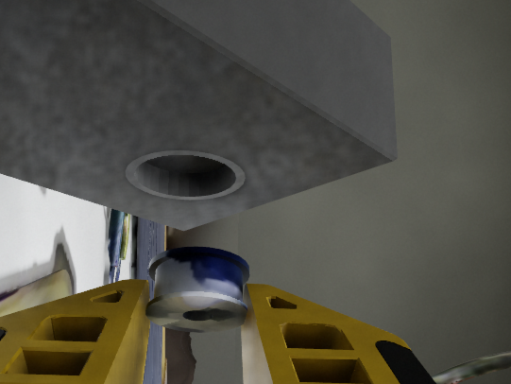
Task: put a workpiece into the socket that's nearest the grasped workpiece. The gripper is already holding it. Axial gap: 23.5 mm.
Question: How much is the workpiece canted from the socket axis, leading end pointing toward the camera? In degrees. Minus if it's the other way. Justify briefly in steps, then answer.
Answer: If it were straight, the workpiece would be seen about 75° from end-on
It's seen about 65° from end-on
Its rear end leans 75 - 65 = 10° toward the camera, so its leading end points away from the camera
So: -10
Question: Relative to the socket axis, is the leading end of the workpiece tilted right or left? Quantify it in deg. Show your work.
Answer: Leading end at (199, 269)
10 mm back along its center line: (197, 312)
If it were straight, that would be at (198, 314)
The difference has a component of 0.9 px left
At about 4.69 px/mm, that's 0.9 / 4.69 = 0.2 mm
Its rear end leans asin(0.2 / 10) = 1° that way, so its leading end points right
So: 1° right
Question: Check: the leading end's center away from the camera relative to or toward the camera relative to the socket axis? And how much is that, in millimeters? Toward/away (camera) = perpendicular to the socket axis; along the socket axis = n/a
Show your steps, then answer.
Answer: Leading end at (199, 269), socket at (185, 177)
Gap along the axis ≈ 23.5 mm
Pushed straight in, it lands at (201, 169)
Its miss has a component of 8.5 px toward the camera
Scale that way ≈ 1.8 px/mm
Offset = 8.5 / 1.8 = 4.7 mm
So: 4.7 mm toward
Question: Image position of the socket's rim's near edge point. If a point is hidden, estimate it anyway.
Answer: (185, 154)
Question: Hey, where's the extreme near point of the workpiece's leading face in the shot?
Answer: (201, 246)
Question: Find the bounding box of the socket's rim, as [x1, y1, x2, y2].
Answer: [134, 155, 235, 196]
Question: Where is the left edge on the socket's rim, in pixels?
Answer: (134, 175)
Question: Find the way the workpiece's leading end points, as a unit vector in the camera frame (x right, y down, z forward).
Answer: [0.01, -0.92, 0.39]
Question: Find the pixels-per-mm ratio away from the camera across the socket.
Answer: 1.7
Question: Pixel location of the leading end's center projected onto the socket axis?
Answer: (182, 274)
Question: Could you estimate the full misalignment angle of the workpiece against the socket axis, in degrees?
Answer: 10
